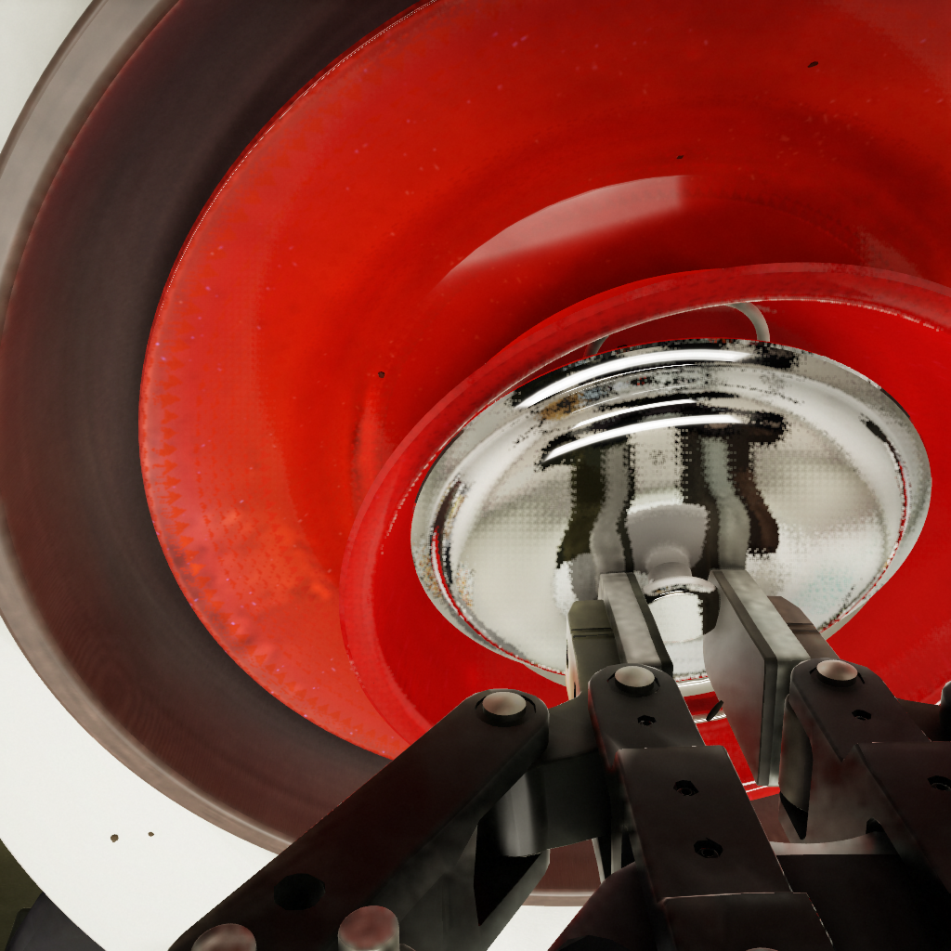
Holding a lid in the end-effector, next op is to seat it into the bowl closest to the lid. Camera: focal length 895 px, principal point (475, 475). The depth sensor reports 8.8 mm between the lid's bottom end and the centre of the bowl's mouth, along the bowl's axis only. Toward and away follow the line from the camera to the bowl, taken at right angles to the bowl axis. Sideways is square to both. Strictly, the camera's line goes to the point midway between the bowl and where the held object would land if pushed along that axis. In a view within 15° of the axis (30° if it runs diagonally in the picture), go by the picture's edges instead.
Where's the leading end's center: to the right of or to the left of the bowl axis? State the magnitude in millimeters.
left, 4.3 mm

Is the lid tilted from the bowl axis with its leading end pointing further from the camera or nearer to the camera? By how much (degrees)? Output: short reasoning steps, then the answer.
Leading end at (662, 539)
10 mm back along its center line: (670, 581)
If it were straight, that would be at (674, 575)
The difference has a component of 3.9 px further from the camera
At about 3.76 px/mm, that's 3.9 / 3.76 = 1.0 mm
Its back end leans asin(1.0 / 10) = 6° that way, so its leading end points nearer to the camera
So: nearer, 6°

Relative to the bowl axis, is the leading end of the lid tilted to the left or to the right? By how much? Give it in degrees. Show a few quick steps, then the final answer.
Leading end at (662, 539)
10 mm back along its center line: (670, 581)
If it were straight, that would be at (674, 575)
The difference has a component of 5.9 px to the left
At about 5.5 px/mm, that's 5.9 / 5.5 = 1.1 mm
Its back end leans asin(1.1 / 10) = 6° that way, so its leading end points to the right
So: right, 6°

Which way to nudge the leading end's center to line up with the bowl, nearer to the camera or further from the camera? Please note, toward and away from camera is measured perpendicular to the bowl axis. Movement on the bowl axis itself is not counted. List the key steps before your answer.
Leading end at (662, 539), bowl at (709, 608)
Gap along the axis ≈ 8.8 mm
Pushed straight in, it lands at (652, 510)
Its miss has a component of 110.8 px nearer to the camera
Scale that way ≈ 3.33 px/mm
Offset = 110.8 / 3.33 = 33.3 mm
So: further

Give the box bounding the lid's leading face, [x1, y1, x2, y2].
[410, 337, 930, 674]

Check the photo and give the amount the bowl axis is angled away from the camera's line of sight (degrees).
49°

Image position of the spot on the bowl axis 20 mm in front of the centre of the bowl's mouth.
(736, 679)

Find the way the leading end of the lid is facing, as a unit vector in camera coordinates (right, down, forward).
[-0.01, -0.72, 0.70]

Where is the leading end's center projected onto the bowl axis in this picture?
(721, 638)

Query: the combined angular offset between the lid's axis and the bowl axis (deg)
9°
